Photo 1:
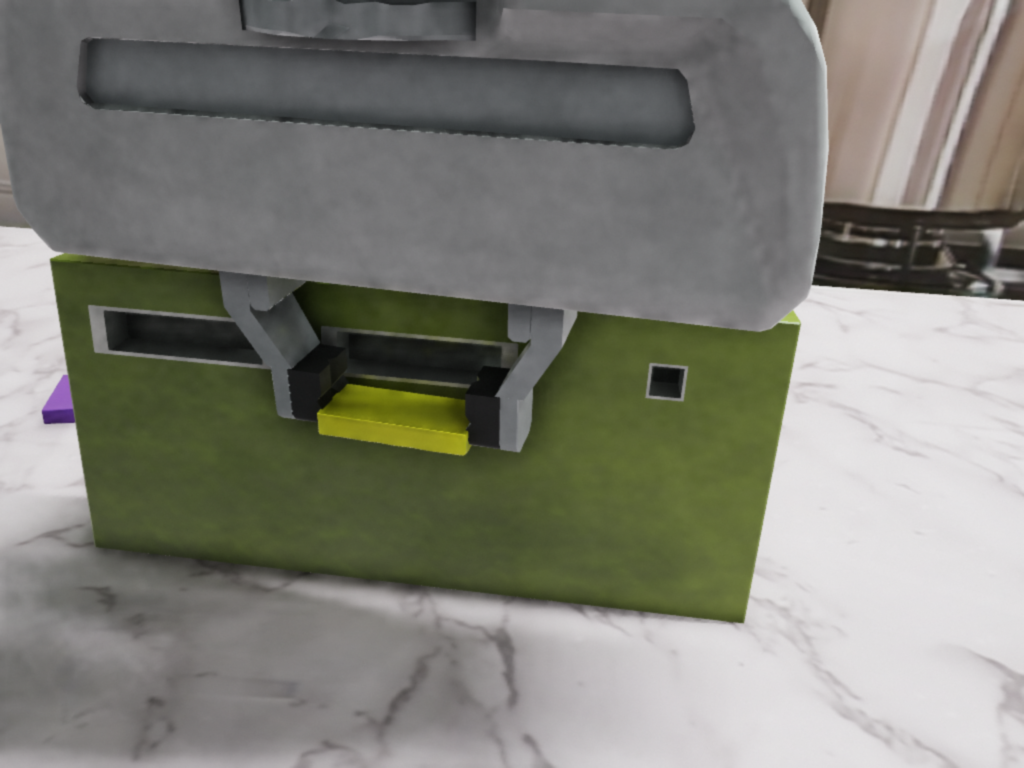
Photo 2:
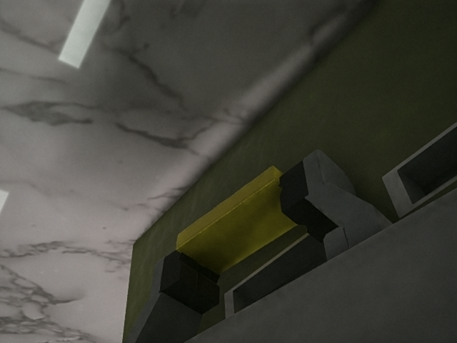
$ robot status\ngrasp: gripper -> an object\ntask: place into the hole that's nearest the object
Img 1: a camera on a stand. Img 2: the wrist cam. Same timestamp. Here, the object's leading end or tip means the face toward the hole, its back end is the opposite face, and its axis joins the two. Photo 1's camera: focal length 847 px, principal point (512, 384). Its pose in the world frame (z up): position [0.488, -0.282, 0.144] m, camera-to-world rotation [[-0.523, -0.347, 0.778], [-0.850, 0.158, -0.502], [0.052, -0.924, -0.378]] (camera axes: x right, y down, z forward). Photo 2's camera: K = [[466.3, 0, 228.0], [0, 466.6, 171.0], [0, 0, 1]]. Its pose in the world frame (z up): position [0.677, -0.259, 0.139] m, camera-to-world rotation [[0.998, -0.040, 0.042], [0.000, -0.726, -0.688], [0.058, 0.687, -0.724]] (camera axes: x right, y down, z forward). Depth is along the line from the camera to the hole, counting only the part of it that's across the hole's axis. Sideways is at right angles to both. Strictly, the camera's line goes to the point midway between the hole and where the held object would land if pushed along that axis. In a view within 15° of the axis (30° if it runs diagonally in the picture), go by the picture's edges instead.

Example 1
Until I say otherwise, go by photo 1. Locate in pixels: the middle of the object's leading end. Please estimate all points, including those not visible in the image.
(414, 403)

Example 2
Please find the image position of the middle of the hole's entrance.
(418, 359)

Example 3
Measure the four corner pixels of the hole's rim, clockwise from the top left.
(336, 331), (502, 346), (499, 387), (337, 371)

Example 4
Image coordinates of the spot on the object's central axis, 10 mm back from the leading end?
(402, 418)

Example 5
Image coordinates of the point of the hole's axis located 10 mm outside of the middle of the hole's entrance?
(410, 371)

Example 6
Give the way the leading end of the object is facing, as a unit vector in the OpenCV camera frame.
[0.25, -0.43, 0.87]

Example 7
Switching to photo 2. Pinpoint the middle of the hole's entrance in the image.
(282, 273)

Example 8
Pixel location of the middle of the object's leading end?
(263, 238)

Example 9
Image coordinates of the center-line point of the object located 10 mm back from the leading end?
(242, 223)

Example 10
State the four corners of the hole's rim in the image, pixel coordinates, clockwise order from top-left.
(232, 291), (334, 216), (344, 250), (235, 324)

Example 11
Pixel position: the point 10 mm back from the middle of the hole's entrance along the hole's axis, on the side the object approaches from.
(258, 262)

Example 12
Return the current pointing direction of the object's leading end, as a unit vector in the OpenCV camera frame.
[0.70, 0.54, 0.46]

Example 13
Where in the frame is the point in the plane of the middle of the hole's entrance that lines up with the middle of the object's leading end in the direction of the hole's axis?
(276, 245)

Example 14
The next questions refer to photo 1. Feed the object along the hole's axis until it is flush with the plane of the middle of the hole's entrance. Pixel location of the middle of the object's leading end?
(419, 395)

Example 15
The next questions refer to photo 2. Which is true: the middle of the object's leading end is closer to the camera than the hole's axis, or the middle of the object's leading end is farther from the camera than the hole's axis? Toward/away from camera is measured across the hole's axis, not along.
farther

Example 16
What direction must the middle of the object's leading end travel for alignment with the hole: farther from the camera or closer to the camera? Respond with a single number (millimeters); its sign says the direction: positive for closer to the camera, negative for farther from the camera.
8.5

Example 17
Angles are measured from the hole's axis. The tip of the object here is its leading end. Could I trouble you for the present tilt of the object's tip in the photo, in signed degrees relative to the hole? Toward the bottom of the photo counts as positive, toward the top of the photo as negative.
+8°

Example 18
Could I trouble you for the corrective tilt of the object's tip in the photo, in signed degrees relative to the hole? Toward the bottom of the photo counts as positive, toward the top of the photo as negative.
-8°

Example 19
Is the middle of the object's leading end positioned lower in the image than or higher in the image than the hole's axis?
higher

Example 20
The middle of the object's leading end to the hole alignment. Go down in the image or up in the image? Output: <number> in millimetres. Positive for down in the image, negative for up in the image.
7.5

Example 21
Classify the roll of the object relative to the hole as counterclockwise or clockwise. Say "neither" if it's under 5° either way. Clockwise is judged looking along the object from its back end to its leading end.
neither

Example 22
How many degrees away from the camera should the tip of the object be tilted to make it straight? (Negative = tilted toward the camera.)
-2°

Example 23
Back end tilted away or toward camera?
toward
